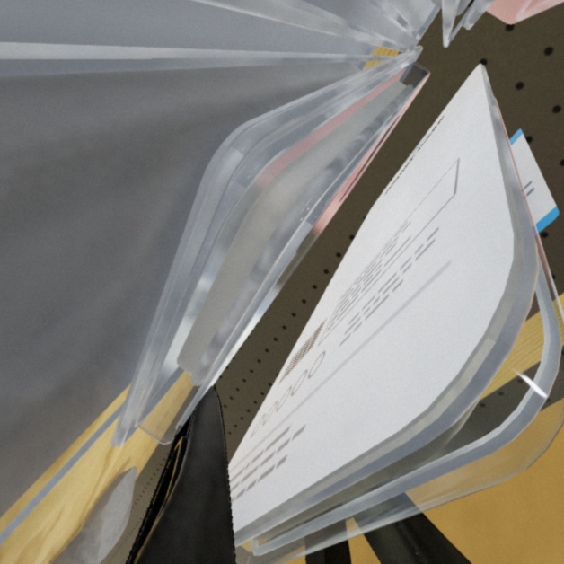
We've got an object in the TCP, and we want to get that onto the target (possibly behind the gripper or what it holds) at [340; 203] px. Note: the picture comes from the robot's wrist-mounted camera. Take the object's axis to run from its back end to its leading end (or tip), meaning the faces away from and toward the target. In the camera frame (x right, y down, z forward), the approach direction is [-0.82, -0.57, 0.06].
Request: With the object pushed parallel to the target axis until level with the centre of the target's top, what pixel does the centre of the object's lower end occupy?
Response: x=347, y=192

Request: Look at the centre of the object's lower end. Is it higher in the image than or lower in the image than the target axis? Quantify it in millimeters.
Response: 5.1 mm higher

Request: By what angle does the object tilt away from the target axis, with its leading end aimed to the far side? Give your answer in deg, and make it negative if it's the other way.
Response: 1

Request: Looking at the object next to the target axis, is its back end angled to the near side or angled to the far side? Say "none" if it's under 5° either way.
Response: none

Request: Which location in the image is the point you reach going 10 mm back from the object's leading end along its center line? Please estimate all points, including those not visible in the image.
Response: x=407, y=232

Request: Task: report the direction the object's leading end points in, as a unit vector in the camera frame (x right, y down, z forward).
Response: [-0.82, -0.57, 0.07]

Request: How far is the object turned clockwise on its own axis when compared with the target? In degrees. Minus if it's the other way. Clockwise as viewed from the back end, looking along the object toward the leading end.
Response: 0

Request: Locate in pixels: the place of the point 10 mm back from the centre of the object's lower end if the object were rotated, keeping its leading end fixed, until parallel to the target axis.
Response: x=407, y=232

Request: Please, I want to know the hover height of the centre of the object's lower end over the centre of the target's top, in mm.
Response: 16.8

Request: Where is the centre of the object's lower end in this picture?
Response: x=384, y=217

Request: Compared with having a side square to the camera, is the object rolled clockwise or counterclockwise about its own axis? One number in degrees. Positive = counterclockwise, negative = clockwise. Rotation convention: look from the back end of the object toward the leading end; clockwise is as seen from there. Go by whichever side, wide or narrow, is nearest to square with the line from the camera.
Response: 28

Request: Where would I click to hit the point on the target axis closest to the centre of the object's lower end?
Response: x=375, y=227

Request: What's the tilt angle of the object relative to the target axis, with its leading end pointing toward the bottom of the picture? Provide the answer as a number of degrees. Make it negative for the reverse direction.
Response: 0

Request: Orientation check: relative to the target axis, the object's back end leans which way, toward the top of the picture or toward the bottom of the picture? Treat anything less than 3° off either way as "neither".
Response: neither
